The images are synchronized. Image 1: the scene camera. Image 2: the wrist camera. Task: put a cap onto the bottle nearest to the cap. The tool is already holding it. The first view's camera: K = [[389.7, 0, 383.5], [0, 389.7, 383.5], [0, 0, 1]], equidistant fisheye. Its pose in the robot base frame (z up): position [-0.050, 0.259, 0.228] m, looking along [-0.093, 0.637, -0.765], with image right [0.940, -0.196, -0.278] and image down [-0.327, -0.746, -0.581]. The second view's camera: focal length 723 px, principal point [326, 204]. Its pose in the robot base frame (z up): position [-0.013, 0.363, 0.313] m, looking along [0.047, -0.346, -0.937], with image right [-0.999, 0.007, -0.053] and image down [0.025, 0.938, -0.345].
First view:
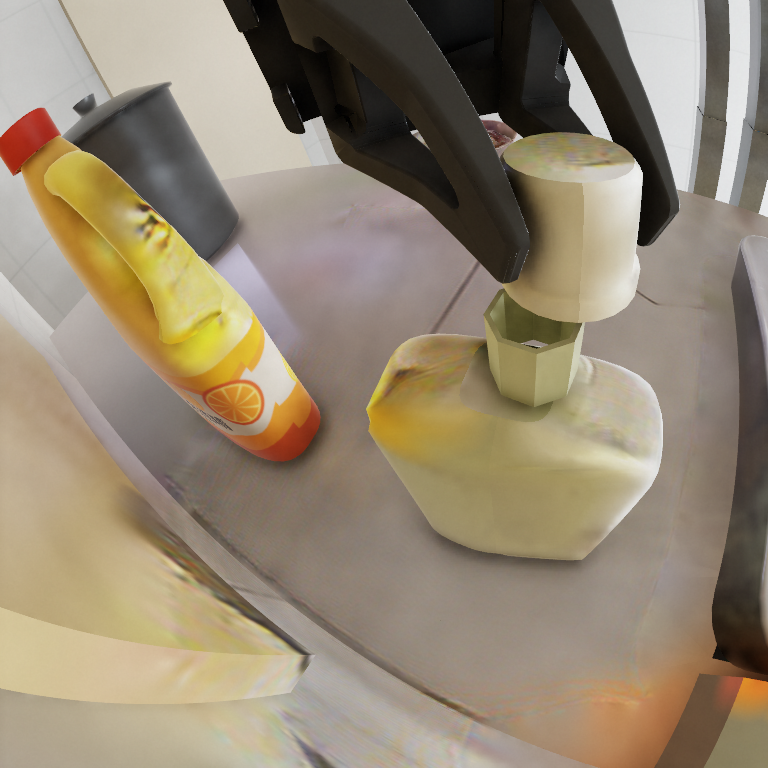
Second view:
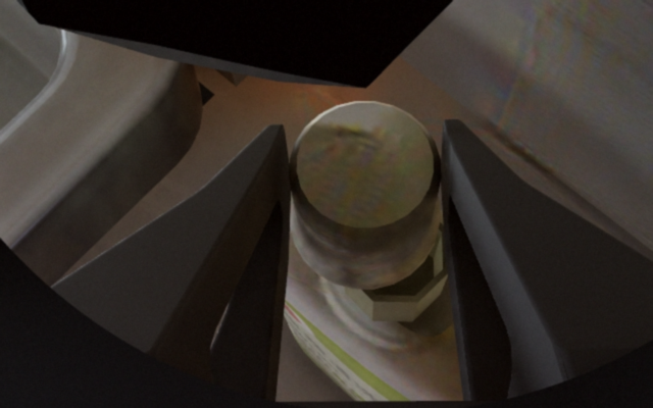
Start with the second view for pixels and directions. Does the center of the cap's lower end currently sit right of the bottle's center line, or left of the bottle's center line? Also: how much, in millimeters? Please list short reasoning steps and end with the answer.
Lower end at [363, 217], bottle at [395, 249]
Gap along the axis ≈ 12.7 mm
Pushed straight on, it lands at [364, 236]
Its miss has a component of 32.3 px left
Scale that way ≈ 4.63 px/mm
Offset = 32.3 / 4.63 = 7.0 mm
So: Left, 7.0 mm
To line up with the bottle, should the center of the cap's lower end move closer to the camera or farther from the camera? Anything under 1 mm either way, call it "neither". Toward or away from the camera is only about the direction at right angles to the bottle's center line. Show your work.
The second view: lower end at [363, 217], bottle at [395, 249]
The first view: lower end at [568, 271], bottle at [534, 313]
Let g be the gap along the axis, d the offset away from the second view's camera, and s the offset to the right in the second view
s ≈ -7.0 mm
In the second view it looks 5.6 mm out along the axis: 0.29 g + 0.95 d + 0.07 s = 5.6
In the first view it looks 9.2 mm out along the axis: 0.71 g - 0.65 d - 0.26 s = 9.2
Solving: g = 12.7 mm, d = 2.5 mm
So: Closer
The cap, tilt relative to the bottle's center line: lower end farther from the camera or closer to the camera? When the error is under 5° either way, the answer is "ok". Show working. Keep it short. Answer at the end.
If it were straight, the cap would be seen about 19° from end-on
It's seen about 20° from end-on
Its top leans 20 - 19 = 1° farther from the camera, so its lower end points closer to the camera
So: ok
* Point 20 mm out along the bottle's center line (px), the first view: [533, 242]
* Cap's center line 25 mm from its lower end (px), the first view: [569, 161]
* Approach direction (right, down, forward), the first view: [0.28, 0.58, 0.77]
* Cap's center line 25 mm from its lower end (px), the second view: [364, 166]
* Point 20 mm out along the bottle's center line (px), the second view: [399, 219]
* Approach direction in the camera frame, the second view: [0.05, 0.34, 0.94]
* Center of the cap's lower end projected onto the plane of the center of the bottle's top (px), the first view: [565, 314]
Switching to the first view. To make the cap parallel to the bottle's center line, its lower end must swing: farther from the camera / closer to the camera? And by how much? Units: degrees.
Closer, 1°
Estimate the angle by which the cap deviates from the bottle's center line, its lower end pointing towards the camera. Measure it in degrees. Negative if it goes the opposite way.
-1
